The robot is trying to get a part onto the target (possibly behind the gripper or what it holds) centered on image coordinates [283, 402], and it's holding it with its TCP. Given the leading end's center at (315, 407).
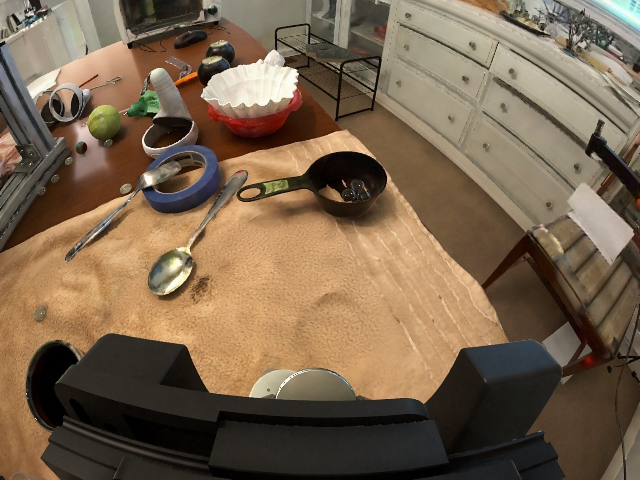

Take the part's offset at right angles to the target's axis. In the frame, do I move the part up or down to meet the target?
up
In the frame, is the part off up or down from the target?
down
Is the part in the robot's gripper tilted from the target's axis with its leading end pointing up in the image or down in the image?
Up
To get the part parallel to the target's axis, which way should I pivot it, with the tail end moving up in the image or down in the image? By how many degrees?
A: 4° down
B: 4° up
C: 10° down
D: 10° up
D
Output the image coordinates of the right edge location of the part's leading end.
(357, 406)
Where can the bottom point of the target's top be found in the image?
(282, 437)
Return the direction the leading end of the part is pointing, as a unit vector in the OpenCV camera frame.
[-0.02, 0.42, 0.91]
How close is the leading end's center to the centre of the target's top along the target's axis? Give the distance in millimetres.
Hard to tell when looking along the axis: roughly 0 to 9 mm. A look from the side would settle it.
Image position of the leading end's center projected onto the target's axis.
(282, 402)
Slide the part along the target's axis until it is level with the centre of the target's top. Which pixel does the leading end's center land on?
(315, 408)
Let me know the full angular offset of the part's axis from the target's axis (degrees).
10°
